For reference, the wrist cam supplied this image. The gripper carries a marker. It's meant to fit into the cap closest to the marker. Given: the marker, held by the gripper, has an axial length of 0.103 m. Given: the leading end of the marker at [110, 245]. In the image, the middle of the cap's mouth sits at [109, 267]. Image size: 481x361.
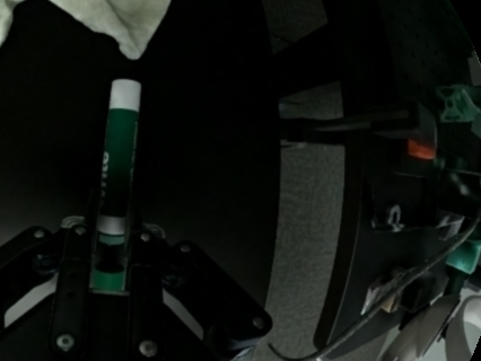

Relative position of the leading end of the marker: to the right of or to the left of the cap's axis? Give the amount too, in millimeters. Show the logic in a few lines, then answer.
Leading end at [110, 245], cap at [109, 267]
Gap along the axis ≈ 15.4 mm
Pushed straight in, it lands at [108, 267]
Its miss has a component of 0.4 px to the left
Scale that way ≈ 1.52 px/mm
Offset = 0.4 / 1.52 = 0.3 mm
=> Left, 0.3 mm
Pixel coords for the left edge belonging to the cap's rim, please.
[96, 266]
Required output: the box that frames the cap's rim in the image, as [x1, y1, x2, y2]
[96, 262, 122, 272]
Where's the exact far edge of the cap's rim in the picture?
[109, 262]
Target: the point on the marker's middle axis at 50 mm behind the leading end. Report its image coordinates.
[118, 167]
